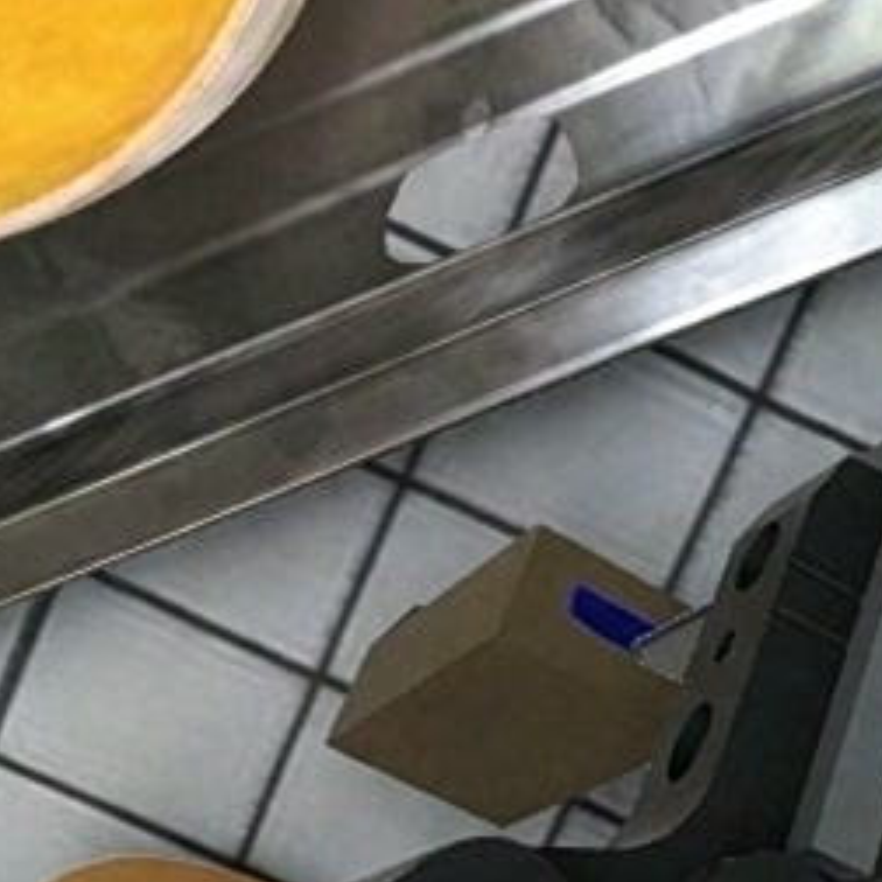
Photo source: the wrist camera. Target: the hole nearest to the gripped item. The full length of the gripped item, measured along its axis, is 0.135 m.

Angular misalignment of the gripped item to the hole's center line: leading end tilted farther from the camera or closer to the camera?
farther
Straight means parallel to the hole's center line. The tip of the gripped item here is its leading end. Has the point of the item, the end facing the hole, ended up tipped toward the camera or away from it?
Away from it
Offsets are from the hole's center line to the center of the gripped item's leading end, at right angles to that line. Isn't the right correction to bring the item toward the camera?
No
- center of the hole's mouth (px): (617, 625)
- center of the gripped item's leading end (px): (657, 669)
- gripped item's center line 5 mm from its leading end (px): (673, 661)
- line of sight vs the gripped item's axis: 25°
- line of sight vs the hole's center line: 33°
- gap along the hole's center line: 7.3 mm
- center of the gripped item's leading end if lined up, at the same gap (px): (645, 608)
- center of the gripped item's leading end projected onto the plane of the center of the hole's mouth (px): (628, 684)
